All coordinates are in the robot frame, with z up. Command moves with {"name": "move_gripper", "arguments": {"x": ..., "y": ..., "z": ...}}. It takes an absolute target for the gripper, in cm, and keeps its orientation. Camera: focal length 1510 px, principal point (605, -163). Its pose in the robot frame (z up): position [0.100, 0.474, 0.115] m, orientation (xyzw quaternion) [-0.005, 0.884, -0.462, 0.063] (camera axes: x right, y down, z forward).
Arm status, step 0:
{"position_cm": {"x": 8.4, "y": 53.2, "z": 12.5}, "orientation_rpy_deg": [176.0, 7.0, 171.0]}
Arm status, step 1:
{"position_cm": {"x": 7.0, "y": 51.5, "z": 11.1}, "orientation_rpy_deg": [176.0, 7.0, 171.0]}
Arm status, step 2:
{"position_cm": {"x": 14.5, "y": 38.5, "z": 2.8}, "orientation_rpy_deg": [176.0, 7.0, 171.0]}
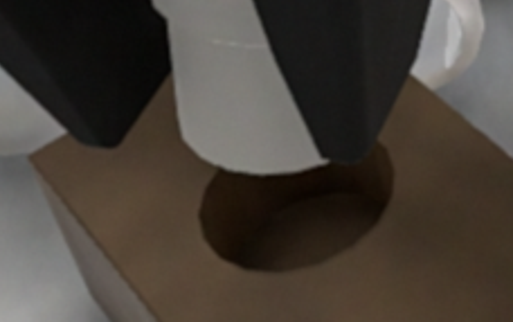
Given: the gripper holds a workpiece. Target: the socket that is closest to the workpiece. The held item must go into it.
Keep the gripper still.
{"name": "move_gripper", "arguments": {"x": 14.5, "y": 38.5, "z": 2.8}}
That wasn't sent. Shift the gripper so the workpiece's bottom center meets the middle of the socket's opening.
{"name": "move_gripper", "arguments": {"x": 14.5, "y": 38.5, "z": 1.8}}
